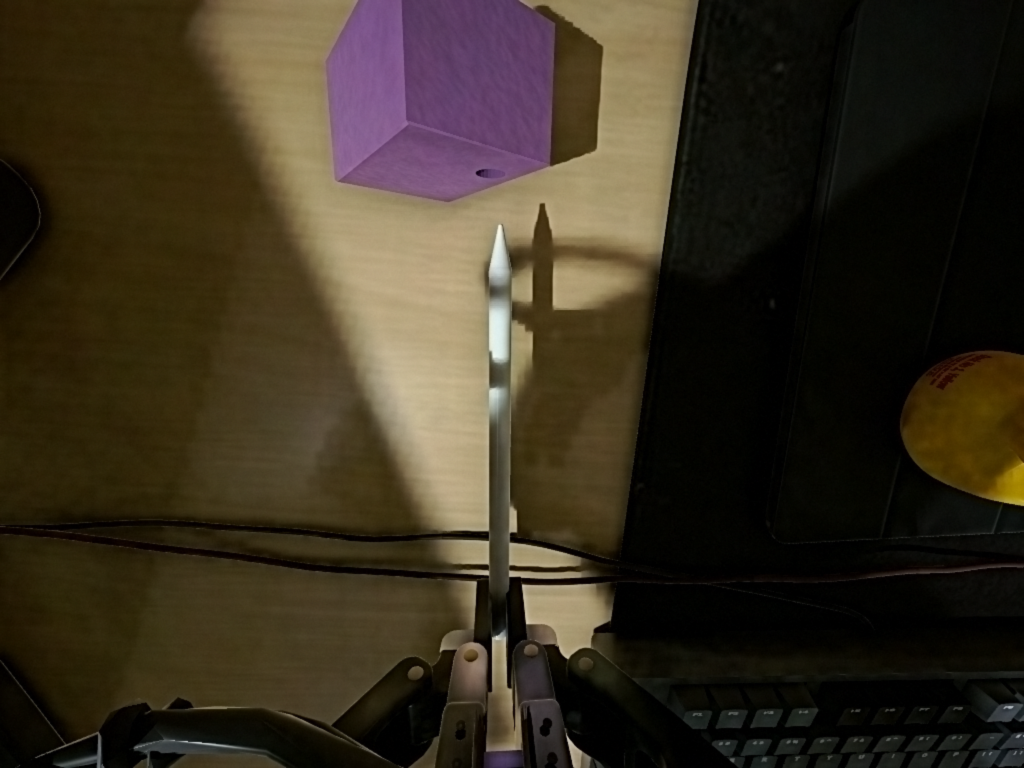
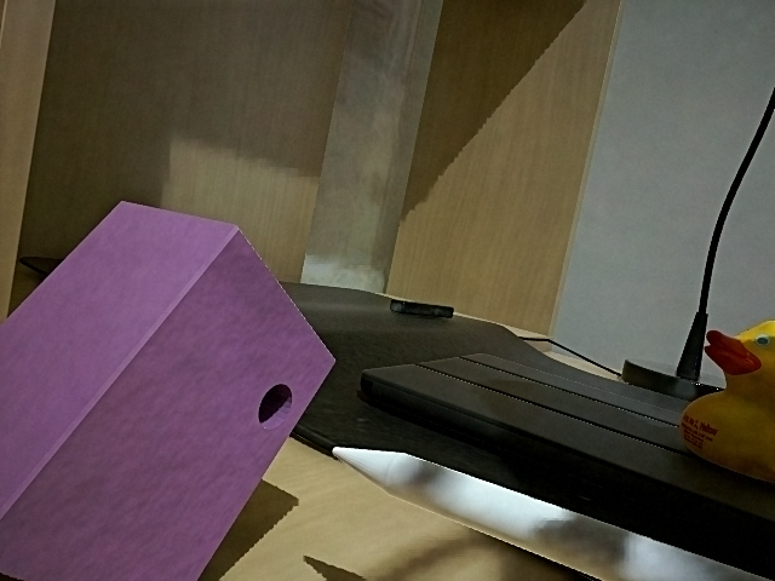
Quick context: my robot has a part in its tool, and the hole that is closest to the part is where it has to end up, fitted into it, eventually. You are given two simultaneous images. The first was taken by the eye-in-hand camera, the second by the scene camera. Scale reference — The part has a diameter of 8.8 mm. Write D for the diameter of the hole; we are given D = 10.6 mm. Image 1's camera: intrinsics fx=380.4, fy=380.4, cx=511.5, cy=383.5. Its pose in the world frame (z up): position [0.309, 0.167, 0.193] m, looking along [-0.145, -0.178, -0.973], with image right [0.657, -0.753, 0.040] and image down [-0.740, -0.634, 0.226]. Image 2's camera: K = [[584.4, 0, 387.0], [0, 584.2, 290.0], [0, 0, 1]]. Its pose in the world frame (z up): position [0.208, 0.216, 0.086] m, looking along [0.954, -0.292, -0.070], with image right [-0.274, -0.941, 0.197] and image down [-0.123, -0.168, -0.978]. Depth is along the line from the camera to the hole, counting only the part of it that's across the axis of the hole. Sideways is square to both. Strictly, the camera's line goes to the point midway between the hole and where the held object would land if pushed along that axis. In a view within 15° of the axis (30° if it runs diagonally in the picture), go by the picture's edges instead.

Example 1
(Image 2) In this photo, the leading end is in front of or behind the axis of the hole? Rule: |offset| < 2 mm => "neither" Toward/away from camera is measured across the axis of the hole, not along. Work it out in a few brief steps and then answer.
Image 2: leading end at x=333, y=450, hole at x=275, y=406
Image 1: leading end at x=500, y=224, hole at x=490, y=173
Let g be the gap along the axis, d the offset away from image 2's camera, and s the offset downward in image 2
s ≈ 3.6 mm
In image 2 it looks 15.6 mm out along the axis: 0.77 g + 0.63 d - 0.01 s = 15.6
In image 1 it looks 3.8 mm across the axis (right is positive): 0.93 d - 0.38 s = 3.8
Solving: g = 15.8 mm, d = 5.6 mm
=> behind

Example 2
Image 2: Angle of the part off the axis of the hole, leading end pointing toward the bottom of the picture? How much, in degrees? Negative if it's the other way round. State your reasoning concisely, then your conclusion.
Leading end at x=333, y=450
50 mm back along its center line: x=557, y=533
If it were straight, that would be at x=553, y=551
The difference has a component of 17.6 px toward the top of the picture
At about 5.99 px/mm, that's 17.6 / 5.99 = 2.9 mm
Its back end leans asin(2.9 / 50) = 3° that way, so its leading end points toward the bottom of the picture
=> 3

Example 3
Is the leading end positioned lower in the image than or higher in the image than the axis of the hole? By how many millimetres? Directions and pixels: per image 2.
3.6 mm lower
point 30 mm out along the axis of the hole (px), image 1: x=490, y=262
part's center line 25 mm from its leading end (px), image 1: x=500, y=292
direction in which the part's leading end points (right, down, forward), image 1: [0.01, -0.99, -0.17]
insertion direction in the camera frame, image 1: [0.02, -0.97, -0.23]
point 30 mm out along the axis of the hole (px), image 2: x=382, y=452
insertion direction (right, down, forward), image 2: [-0.82, -0.20, 0.54]
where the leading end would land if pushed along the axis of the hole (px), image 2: x=282, y=427
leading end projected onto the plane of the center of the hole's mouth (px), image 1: x=501, y=178

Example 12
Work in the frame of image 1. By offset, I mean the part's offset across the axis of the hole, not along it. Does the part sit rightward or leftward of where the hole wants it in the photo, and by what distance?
Rightward, 3.8 mm

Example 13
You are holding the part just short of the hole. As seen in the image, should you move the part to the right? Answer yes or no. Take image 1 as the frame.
No
